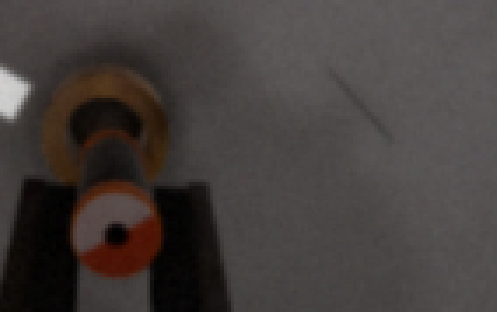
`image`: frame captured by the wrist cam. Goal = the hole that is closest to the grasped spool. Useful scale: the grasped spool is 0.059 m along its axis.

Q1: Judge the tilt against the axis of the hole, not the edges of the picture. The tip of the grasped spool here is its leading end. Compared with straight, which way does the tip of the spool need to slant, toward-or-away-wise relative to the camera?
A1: Toward the camera
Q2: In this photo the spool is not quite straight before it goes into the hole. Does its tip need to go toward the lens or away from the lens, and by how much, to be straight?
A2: Toward the lens, 6°
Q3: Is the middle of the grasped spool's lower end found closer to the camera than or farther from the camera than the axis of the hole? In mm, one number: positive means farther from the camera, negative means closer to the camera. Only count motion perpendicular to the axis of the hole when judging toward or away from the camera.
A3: -2.5
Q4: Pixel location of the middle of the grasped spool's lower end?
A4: x=111, y=158
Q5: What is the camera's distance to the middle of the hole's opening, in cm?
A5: 19.8 cm
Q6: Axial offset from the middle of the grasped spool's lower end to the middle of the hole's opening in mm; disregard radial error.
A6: Hard to tell from this far: roughly 16 to 37 mm. A closer look would settle it.
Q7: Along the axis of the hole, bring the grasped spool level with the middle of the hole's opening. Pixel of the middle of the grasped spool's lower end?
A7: x=111, y=131
